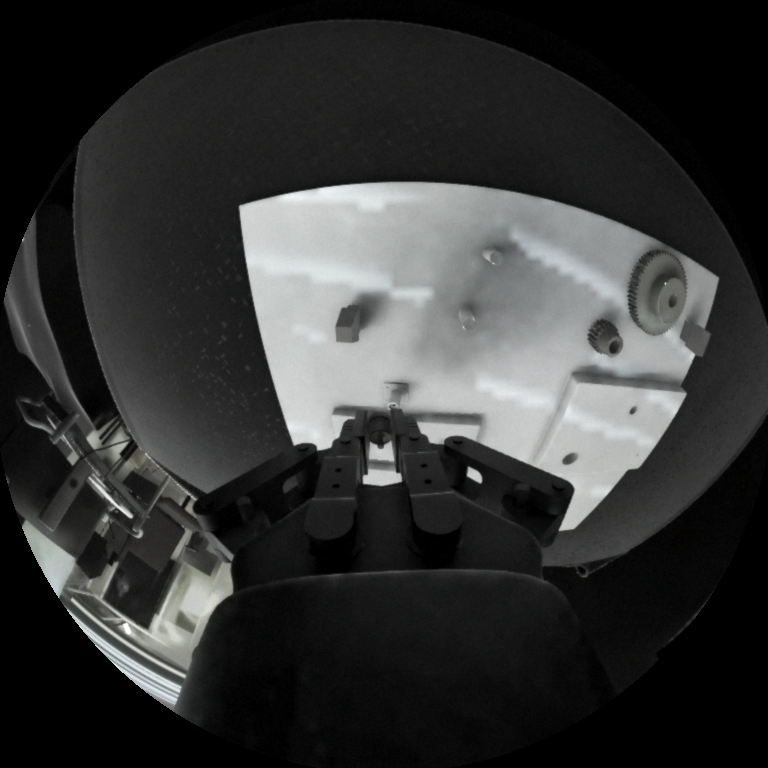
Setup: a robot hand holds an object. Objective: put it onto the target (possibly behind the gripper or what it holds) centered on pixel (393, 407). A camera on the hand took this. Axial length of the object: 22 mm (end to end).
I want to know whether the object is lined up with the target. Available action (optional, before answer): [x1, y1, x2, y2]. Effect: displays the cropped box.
[340, 380, 440, 480]
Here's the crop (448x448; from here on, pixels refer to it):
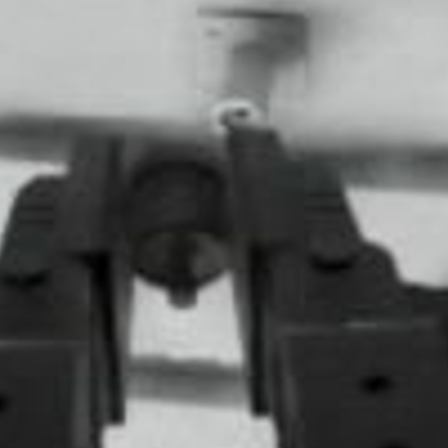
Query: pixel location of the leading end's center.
x=177, y=180
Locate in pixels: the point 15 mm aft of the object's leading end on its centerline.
x=180, y=260
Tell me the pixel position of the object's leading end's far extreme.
x=170, y=218
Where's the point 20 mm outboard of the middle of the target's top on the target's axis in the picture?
x=223, y=212
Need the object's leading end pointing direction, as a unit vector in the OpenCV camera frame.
[-0.04, -0.58, 0.81]
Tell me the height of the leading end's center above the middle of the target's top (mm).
20 mm
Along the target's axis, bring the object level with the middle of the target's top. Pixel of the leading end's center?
x=198, y=90
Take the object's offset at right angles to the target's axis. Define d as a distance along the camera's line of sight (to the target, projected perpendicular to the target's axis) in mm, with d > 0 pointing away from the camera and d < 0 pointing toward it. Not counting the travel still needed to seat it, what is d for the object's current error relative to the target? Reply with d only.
-4
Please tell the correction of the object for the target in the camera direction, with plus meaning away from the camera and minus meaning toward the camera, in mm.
+4 mm
